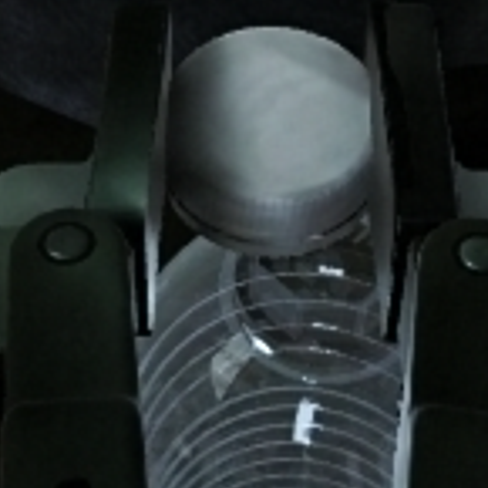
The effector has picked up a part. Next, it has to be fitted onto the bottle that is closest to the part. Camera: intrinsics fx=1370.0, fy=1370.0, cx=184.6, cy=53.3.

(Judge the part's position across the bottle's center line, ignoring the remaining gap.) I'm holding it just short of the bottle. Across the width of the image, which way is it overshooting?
To the left.
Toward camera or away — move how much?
2.7 mm toward the camera.
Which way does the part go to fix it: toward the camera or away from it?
Toward the camera, 2.7 mm.
